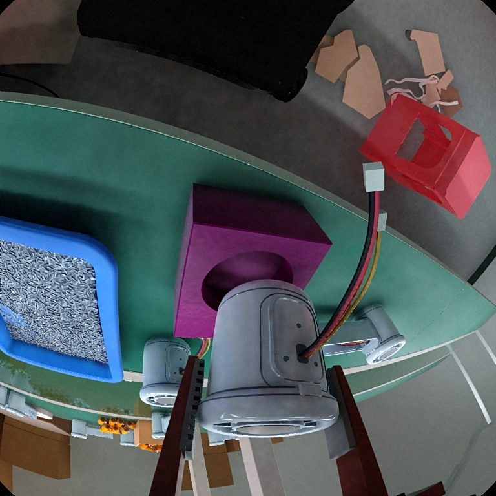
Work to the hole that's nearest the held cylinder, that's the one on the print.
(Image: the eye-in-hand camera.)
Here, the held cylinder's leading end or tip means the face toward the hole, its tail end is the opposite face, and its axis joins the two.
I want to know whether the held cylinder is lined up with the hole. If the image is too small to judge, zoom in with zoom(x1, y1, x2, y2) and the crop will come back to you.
zoom(110, 160, 410, 460)
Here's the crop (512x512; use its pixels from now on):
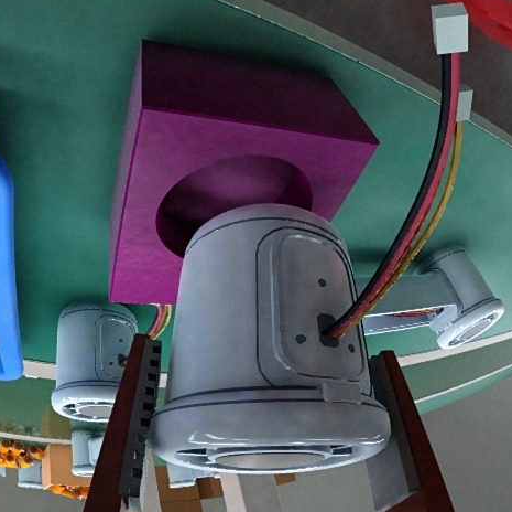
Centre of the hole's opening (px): [236, 217]
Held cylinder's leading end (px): [265, 254]
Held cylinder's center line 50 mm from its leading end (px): [269, 409]
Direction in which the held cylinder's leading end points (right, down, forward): [0.03, -0.60, 0.80]
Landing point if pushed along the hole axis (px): [256, 224]

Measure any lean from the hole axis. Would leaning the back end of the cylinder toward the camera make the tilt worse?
Yes

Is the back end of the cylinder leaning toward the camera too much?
Yes

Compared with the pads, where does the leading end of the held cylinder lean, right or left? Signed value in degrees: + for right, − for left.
0

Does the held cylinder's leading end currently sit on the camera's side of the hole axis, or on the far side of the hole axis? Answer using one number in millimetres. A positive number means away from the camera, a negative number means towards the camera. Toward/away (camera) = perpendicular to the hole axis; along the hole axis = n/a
+6.4

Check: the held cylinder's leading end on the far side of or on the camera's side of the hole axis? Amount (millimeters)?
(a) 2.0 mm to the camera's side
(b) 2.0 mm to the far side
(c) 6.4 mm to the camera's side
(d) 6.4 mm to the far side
d

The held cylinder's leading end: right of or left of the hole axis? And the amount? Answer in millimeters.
Right, 5.7 mm
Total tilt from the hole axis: 13°
